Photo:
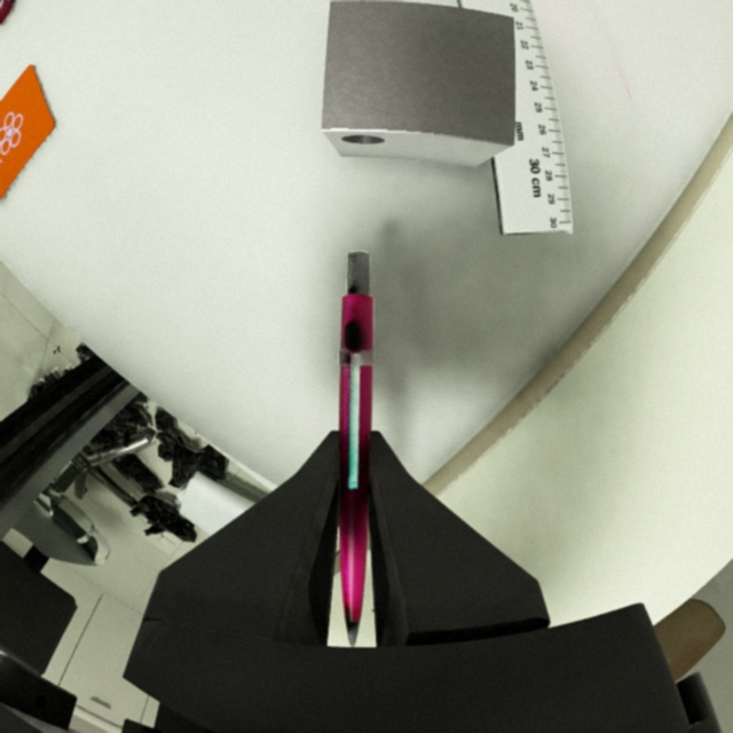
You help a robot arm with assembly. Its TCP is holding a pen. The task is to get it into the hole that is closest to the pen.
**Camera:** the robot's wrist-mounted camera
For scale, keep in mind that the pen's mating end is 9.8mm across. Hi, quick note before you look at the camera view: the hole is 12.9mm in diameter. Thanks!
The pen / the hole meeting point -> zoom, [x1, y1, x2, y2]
[220, 80, 520, 380]
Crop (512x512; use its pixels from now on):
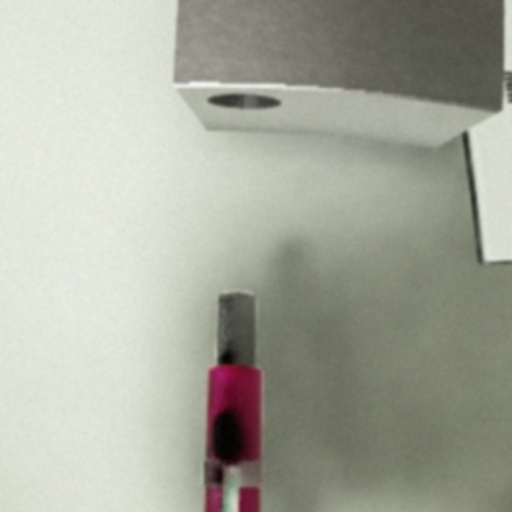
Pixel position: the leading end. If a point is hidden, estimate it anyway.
(237, 294)
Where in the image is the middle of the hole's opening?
(244, 101)
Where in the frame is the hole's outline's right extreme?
(281, 103)
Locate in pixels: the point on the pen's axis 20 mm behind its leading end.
(234, 408)
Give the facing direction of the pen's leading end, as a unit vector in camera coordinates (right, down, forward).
[0.02, -1.00, -0.07]
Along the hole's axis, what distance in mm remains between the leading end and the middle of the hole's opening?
34.7 mm
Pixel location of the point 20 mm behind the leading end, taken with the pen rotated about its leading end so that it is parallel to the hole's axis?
(233, 404)
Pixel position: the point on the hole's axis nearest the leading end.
(235, 293)
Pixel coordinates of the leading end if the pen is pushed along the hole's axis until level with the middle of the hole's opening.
(246, 99)
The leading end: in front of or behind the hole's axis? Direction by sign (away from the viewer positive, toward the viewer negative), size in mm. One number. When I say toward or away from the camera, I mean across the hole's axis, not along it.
-2.3
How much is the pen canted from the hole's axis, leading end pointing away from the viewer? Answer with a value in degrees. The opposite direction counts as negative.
18
